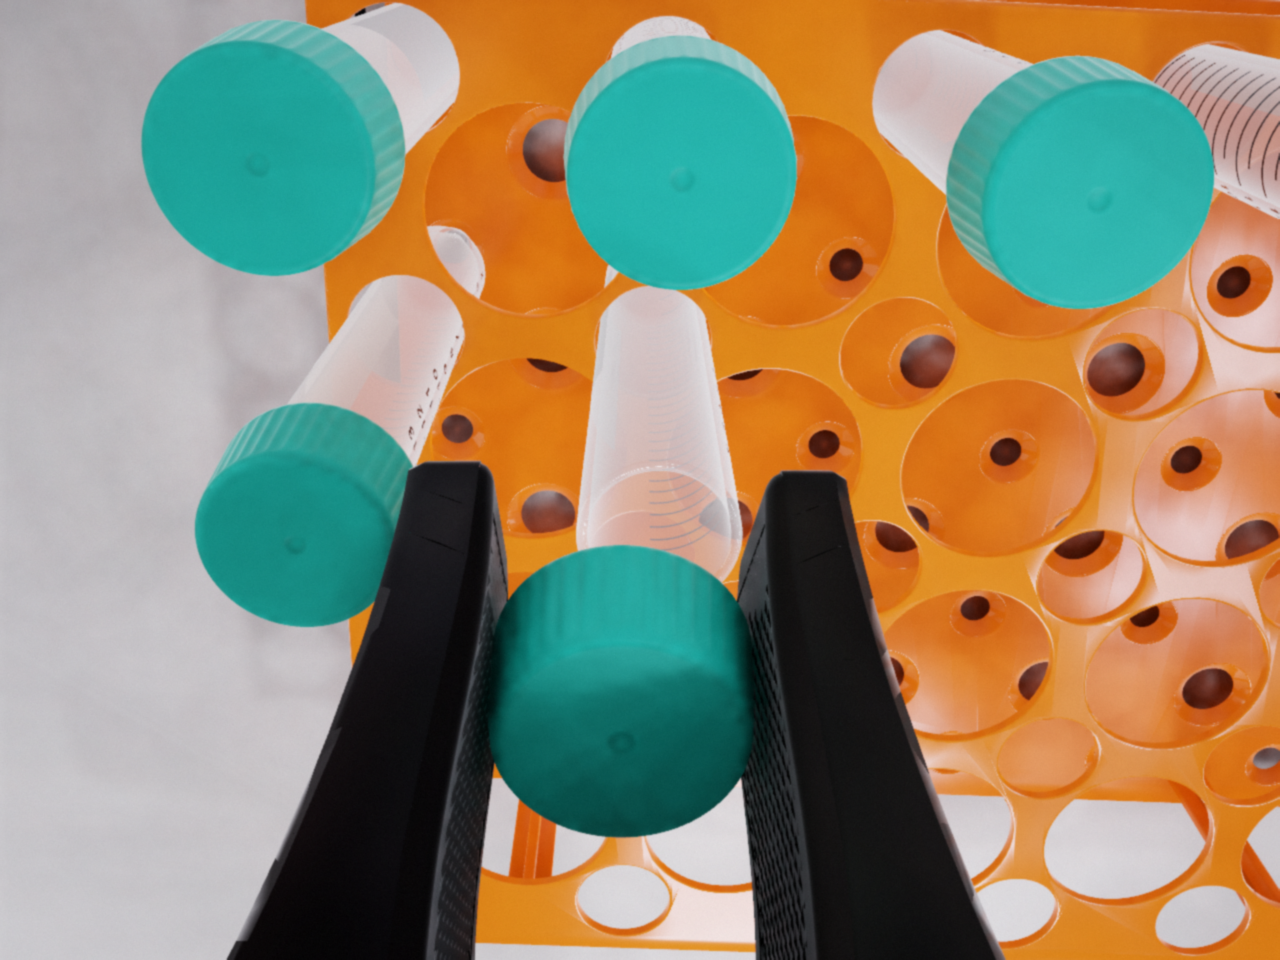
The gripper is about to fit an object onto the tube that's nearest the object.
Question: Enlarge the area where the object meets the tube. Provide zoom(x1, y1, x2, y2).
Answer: zoom(340, 330, 800, 790)
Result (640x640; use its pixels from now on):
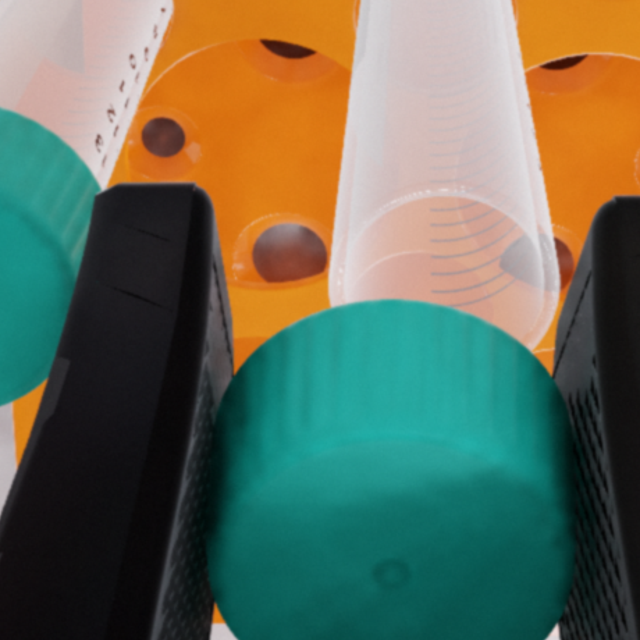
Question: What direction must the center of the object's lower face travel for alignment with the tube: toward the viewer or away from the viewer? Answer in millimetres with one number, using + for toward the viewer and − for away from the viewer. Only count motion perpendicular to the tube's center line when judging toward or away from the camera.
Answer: -0.4
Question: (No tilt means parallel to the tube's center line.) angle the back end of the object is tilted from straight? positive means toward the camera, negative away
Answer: -3.2°
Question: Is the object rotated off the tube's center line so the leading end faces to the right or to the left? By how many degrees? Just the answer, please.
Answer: left, 0.3°
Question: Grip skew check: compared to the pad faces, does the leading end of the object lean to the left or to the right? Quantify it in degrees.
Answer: left, 0.1°
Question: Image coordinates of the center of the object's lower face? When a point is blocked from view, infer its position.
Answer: [393, 449]
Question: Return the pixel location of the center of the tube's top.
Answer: [444, 287]
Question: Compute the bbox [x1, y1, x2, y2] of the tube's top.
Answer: [327, 183, 558, 387]
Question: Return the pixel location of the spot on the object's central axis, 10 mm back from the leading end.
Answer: [391, 561]
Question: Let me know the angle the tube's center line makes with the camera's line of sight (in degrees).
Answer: 28.2°
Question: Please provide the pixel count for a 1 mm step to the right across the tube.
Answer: 14.1
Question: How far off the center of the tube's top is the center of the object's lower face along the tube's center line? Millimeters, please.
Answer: 21.1 mm
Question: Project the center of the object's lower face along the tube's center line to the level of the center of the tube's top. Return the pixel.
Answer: [397, 282]
